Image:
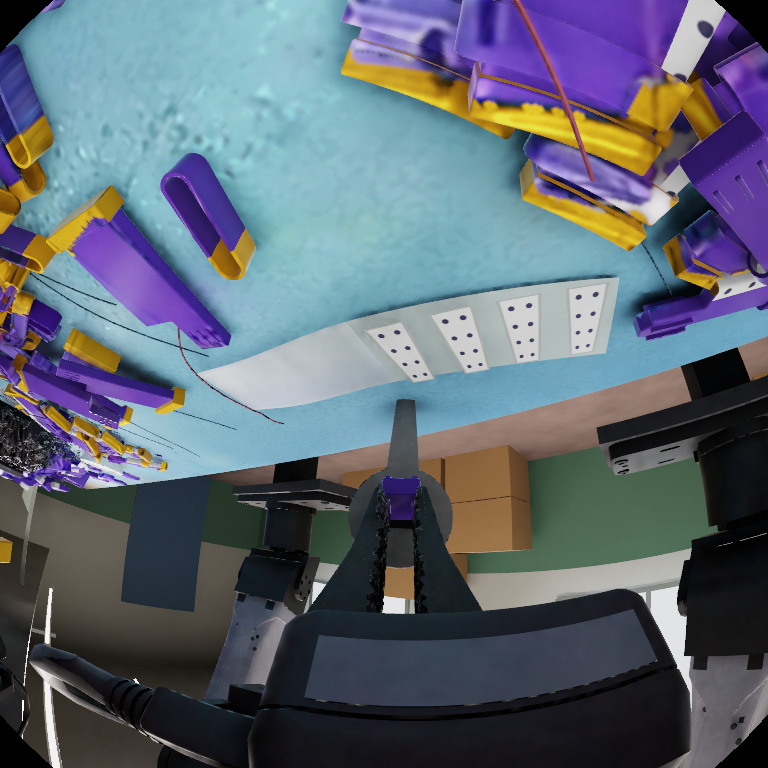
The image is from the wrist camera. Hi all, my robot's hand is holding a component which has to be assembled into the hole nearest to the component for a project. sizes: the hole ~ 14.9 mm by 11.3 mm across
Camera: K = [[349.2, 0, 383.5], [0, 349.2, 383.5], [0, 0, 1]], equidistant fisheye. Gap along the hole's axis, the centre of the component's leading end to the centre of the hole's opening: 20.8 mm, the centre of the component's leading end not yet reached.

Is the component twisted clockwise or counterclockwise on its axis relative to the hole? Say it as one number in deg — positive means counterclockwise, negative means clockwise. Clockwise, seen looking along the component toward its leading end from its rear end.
1
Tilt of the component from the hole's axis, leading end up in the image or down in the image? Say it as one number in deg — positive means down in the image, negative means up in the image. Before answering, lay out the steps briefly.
Leading end at (401, 512)
20 mm back along its center line: (401, 490)
If it were straight, that would be at (401, 506)
The difference has a component of 16.1 px up in the image
At about 2.62 px/mm, that's 16.1 / 2.62 = 6.1 mm
Its rear end leans asin(6.1 / 20) = 18° that way, so its leading end points down in the image
Answer: 18
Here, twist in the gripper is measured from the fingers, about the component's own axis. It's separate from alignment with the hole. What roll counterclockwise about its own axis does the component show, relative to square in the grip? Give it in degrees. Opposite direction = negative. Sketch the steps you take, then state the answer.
Across its leading end, its midline runs from (389, 512) to (413, 513)
Square in the fingers, that would run from (389, 512) to (413, 512)
So it's rolled about 1° clockwise
Answer: -1
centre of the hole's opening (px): (400, 516)
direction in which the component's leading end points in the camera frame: [0.05, 0.72, 0.69]
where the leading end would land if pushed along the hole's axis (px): (401, 518)
